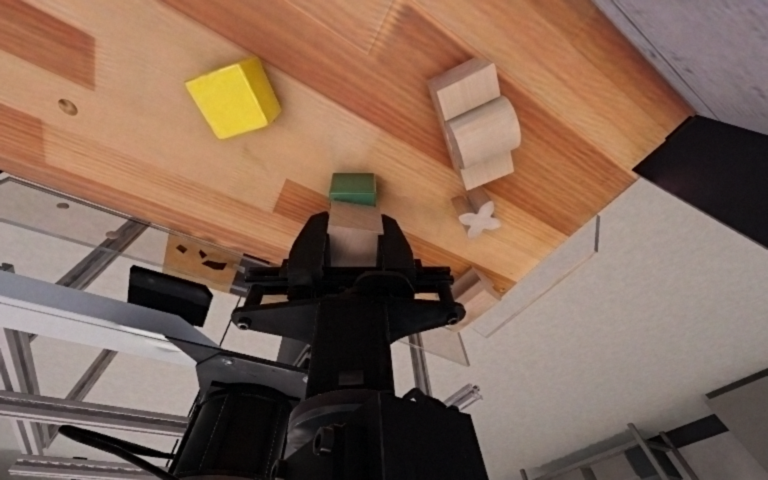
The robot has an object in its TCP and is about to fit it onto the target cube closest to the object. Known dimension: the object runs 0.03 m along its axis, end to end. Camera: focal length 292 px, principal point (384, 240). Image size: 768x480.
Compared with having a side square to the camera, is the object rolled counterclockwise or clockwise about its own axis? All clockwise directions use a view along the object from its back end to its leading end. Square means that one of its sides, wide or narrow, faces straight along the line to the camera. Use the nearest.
Clockwise
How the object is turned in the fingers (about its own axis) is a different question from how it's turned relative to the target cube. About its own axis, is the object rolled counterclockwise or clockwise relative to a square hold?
Clockwise
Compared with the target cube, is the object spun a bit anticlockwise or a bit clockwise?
clockwise
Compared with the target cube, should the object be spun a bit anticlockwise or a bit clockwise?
anticlockwise
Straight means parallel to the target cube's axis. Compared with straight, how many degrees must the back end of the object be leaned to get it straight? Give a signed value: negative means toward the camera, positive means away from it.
+2°
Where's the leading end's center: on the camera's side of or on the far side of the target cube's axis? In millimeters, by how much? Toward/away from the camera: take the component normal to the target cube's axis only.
Far side, 6.2 mm
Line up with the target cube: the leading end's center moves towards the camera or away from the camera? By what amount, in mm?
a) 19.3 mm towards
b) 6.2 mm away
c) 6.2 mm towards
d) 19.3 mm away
c
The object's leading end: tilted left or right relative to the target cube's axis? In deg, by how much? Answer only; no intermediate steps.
Left, 1°
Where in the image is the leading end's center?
(352, 223)
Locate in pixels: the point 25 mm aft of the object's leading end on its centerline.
(352, 246)
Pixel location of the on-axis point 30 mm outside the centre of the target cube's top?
(351, 241)
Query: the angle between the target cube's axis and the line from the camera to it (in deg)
32°
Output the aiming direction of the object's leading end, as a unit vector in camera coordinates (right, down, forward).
[-0.08, -0.57, 0.82]
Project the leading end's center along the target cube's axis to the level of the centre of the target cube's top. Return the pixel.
(353, 220)
